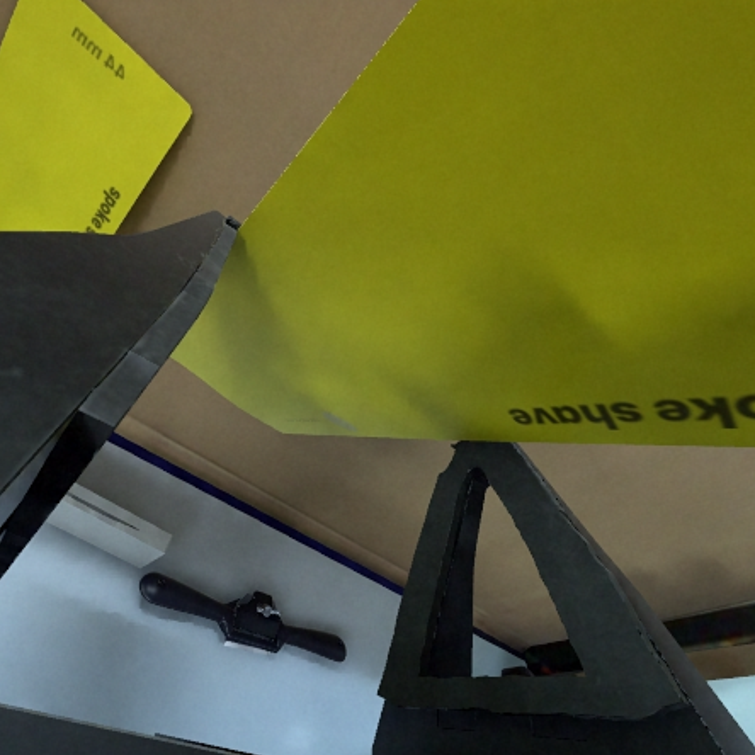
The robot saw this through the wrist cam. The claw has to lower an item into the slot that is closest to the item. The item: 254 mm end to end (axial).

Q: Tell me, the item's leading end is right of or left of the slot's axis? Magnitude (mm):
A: Right, 1.5 mm

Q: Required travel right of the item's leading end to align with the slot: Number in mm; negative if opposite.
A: -1.5

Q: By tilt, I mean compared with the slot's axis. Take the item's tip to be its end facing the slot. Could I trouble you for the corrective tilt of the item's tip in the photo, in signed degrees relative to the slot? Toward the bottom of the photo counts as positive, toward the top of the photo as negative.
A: +32°

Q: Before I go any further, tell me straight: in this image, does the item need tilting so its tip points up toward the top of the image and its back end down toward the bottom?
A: No

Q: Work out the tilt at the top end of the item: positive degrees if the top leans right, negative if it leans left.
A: -7°

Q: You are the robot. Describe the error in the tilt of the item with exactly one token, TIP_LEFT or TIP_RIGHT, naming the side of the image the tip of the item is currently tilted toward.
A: TIP_RIGHT
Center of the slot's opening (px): (88, 505)
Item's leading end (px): (220, 392)
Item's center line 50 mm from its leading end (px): (255, 383)
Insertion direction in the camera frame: [-0.68, 0.47, 0.56]
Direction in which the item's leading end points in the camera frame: [-0.48, 0.05, 0.87]
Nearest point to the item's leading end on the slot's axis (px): (217, 388)
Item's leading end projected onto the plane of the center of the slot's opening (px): (90, 507)
